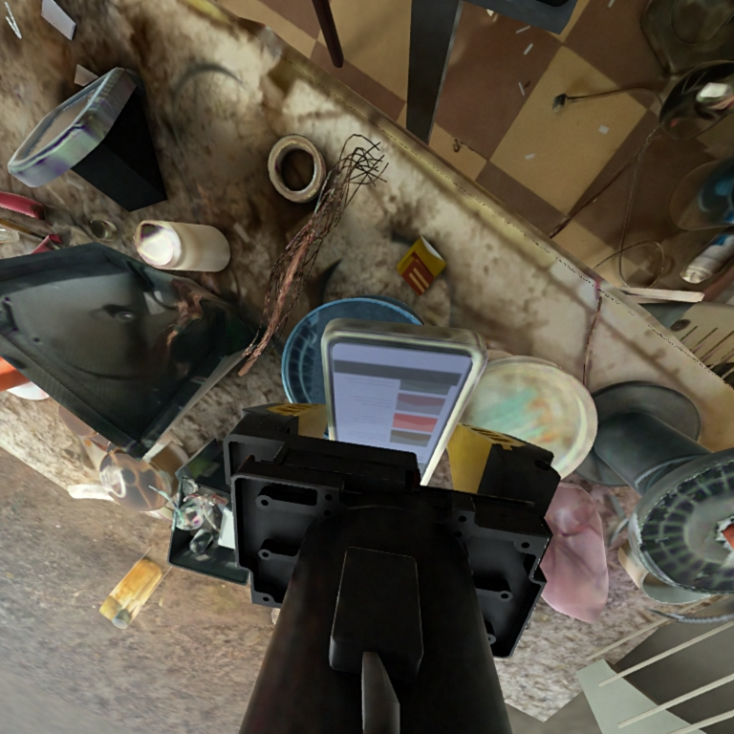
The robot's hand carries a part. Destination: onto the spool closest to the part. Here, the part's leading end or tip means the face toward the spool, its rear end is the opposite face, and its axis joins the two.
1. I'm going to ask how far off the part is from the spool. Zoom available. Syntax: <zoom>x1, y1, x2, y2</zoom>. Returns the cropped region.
<zoom>210, 230, 570, 590</zoom>
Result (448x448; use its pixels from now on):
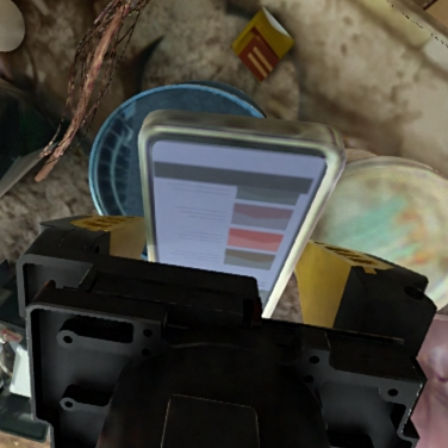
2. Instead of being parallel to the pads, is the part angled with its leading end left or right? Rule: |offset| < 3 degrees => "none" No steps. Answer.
none
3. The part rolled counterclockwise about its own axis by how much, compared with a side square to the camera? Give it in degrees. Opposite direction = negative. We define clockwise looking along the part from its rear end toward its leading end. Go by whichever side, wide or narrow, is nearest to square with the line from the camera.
-2
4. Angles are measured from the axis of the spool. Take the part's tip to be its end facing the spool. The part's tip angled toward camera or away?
toward
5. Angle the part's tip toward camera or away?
away
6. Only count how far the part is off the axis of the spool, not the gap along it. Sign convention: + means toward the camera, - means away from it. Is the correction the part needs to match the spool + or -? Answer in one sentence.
The correction is +.
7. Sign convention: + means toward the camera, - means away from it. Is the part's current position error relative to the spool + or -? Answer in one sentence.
The error is -.
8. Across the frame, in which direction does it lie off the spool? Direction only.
right
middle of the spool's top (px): (186, 184)
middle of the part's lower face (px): (220, 236)
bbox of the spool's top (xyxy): [93, 89, 283, 264]
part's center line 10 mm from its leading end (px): (219, 252)
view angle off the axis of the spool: 24 degrees
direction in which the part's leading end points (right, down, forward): [0.14, -0.72, 0.68]
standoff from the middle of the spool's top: 40.4 mm
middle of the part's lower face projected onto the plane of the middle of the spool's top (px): (223, 204)
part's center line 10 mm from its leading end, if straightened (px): (219, 246)
